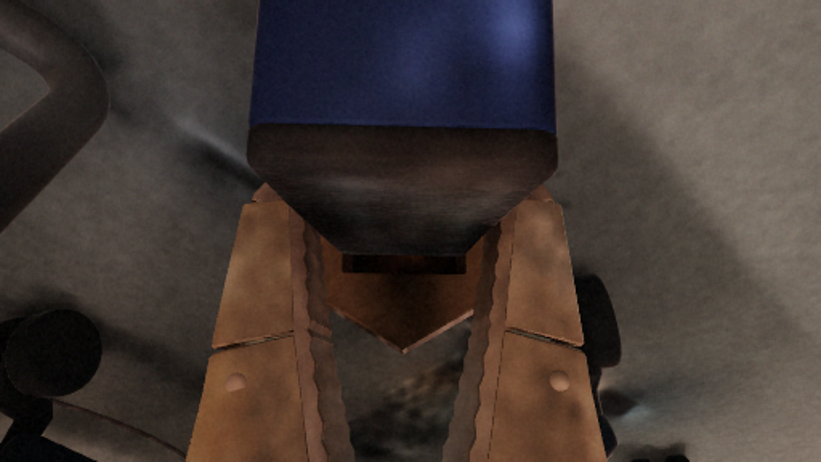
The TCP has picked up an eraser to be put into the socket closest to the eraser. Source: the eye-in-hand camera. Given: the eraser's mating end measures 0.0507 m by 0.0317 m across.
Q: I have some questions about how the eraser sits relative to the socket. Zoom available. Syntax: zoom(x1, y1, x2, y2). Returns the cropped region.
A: zoom(200, 0, 660, 460)
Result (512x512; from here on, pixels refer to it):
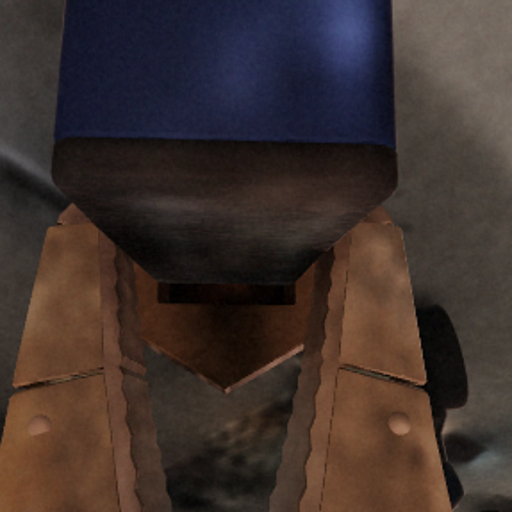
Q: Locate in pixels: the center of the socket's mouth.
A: [226, 262]
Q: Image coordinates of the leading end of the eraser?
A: [225, 242]
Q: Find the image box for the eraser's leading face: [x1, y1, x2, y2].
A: [159, 199, 290, 285]
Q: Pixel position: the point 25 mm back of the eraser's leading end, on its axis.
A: [226, 227]
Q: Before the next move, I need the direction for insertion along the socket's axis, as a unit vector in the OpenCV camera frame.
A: [-0.01, 0.29, 0.96]
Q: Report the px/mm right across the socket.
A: 2.6
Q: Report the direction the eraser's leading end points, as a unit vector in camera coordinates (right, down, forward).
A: [-0.02, 0.17, 0.99]
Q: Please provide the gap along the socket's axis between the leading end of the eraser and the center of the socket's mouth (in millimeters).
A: 8.2 mm
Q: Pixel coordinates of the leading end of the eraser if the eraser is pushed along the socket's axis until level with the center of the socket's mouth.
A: [225, 248]
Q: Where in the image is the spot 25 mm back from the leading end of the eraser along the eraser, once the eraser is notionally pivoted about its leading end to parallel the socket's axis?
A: [225, 217]
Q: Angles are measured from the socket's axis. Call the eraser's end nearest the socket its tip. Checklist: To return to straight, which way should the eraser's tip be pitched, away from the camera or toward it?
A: The tip should be pitched 7° toward the camera.
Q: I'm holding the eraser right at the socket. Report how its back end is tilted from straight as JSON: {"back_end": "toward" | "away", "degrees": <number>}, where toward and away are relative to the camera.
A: {"back_end": "toward", "degrees": 7}
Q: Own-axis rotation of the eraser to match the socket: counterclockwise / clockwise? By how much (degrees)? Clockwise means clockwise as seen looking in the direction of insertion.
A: 0 degrees
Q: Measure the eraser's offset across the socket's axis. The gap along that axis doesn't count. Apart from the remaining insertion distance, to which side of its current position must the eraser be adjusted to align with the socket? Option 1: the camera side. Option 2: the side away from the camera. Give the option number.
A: 1
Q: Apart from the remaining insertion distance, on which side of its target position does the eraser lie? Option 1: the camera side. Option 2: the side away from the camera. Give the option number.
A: 2
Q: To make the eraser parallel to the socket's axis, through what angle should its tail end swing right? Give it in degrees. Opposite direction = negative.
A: 0
